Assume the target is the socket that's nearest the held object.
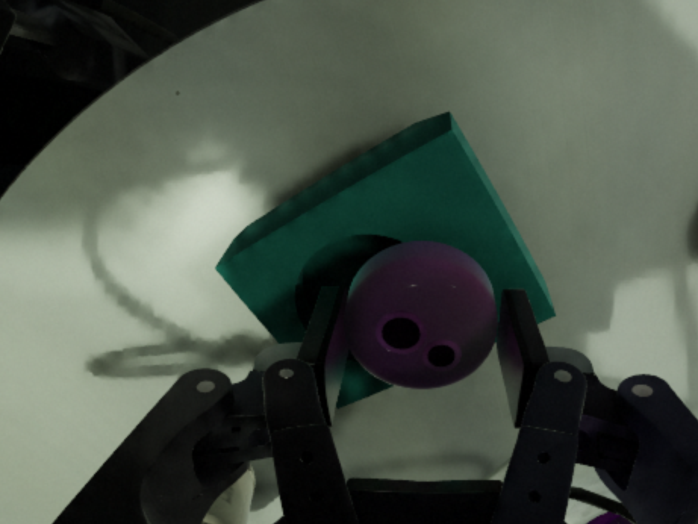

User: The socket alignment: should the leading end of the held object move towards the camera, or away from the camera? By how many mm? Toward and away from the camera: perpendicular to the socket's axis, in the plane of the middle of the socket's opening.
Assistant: 8 mm away
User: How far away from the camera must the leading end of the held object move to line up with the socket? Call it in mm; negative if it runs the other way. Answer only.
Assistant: 8
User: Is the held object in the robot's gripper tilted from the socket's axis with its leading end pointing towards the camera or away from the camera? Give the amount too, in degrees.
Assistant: 1° away
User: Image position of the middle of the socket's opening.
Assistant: (369, 304)
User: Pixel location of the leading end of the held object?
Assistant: (420, 305)
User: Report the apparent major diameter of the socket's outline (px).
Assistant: 153
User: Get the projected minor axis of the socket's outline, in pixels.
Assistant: 128
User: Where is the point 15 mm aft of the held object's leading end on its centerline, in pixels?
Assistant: (419, 334)
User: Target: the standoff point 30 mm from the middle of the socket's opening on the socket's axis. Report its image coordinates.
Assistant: (359, 363)
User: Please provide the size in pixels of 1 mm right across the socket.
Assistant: 3.1
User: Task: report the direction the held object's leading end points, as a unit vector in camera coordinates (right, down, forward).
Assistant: [0.05, -0.52, 0.85]
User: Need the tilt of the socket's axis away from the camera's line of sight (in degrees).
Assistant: 35
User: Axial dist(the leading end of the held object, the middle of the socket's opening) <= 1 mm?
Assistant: no
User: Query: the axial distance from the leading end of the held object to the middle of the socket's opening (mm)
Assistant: 9
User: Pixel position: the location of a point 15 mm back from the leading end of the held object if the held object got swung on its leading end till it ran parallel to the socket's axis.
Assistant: (419, 335)
